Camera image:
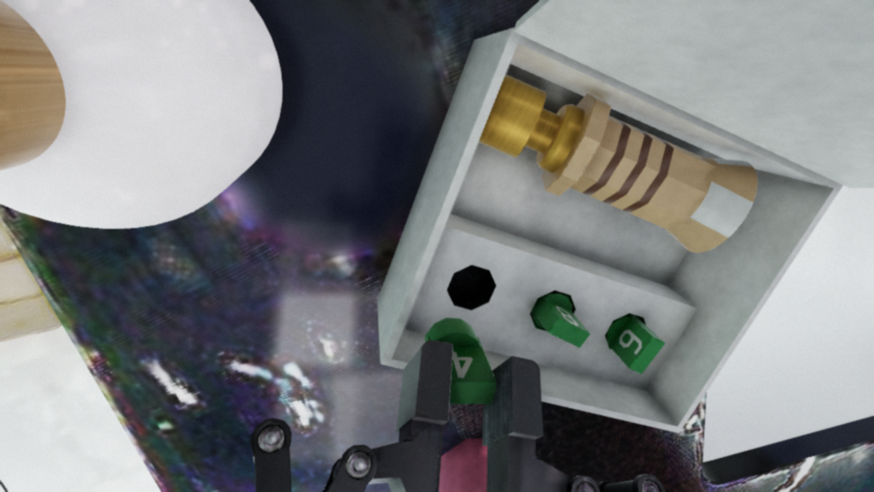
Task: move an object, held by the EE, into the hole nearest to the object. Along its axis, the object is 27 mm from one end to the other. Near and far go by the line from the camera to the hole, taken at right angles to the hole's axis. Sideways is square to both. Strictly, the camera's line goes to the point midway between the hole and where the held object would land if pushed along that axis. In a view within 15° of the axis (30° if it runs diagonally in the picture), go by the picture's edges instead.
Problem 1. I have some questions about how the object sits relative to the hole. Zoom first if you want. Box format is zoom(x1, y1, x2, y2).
zoom(300, 240, 520, 460)
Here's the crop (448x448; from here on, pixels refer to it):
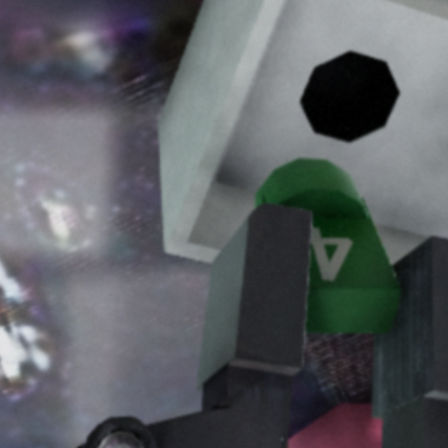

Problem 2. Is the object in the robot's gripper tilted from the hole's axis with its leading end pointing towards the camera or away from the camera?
away

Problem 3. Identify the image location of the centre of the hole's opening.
[350, 97]

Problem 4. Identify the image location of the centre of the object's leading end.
[304, 198]

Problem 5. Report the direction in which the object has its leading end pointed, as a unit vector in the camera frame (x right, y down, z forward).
[-0.13, -0.33, 0.93]

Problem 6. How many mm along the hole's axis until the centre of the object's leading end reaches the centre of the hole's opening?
32 mm

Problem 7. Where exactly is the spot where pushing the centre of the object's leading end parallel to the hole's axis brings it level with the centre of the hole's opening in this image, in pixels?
[275, 105]

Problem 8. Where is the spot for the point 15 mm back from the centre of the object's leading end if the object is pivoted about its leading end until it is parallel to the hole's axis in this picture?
[323, 257]

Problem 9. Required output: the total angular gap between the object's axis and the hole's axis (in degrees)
2
